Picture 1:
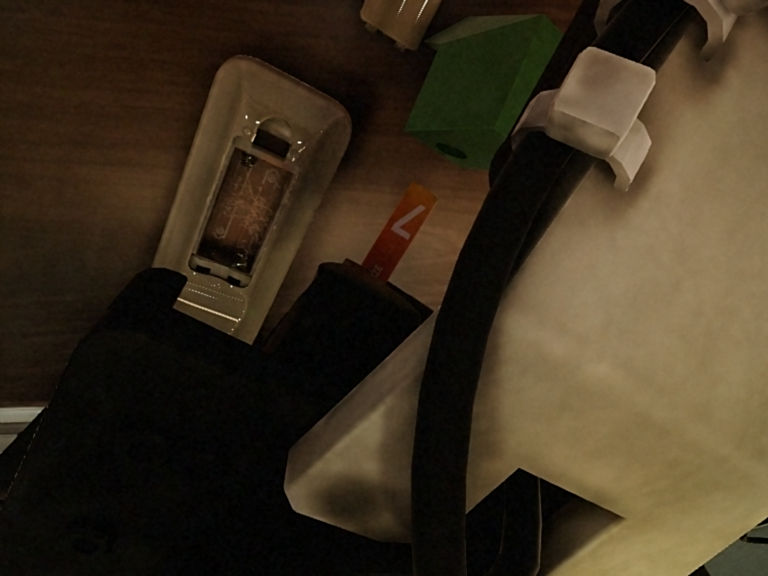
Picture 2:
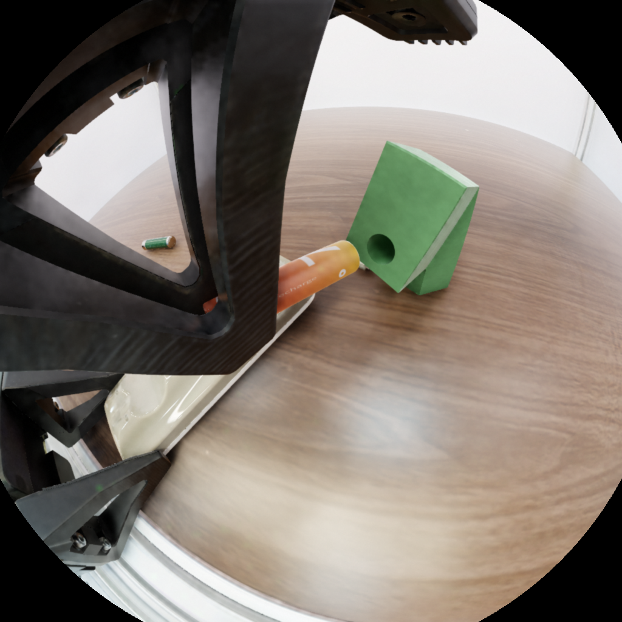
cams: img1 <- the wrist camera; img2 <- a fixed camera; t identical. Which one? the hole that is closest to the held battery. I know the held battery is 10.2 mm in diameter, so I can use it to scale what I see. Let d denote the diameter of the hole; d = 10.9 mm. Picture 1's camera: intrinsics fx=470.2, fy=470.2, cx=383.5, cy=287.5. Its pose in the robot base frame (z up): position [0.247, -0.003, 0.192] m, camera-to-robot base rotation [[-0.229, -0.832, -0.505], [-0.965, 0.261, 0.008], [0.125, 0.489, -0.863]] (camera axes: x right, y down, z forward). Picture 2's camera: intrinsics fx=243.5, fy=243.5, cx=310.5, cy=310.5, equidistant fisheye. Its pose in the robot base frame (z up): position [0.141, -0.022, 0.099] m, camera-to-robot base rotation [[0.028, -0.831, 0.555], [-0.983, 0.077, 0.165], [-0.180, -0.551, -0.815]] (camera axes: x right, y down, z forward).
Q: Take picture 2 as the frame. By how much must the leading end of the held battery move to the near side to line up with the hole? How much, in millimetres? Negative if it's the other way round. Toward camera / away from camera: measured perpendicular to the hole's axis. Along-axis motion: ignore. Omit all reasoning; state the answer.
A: 1.5
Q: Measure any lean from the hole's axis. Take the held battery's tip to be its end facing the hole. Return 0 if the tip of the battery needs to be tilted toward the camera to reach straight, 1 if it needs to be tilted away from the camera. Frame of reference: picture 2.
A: 1
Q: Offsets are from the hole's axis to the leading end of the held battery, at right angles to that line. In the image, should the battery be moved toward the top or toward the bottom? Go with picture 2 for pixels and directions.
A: Bottom
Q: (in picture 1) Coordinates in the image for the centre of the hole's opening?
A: (451, 151)
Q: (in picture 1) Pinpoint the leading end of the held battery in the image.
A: (425, 190)
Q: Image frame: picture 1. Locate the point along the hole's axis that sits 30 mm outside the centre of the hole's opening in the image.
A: (413, 237)
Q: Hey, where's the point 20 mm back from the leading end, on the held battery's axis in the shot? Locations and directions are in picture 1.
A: (392, 243)
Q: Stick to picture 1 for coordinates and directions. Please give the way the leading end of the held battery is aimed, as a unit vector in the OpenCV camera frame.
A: [0.53, -0.84, -0.12]
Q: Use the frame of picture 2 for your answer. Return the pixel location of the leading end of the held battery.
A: (347, 255)
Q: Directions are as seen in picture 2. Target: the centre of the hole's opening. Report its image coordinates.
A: (380, 249)
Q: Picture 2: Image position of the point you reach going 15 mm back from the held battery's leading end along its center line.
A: (308, 274)
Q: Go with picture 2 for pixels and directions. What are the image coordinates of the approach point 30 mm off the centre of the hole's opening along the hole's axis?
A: (321, 281)
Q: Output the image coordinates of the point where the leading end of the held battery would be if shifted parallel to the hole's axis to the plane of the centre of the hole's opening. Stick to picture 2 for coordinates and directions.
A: (373, 243)
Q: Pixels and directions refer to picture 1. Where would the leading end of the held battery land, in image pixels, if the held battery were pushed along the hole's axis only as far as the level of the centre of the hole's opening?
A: (444, 146)
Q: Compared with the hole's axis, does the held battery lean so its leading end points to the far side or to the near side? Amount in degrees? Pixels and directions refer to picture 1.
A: Near side, 3°
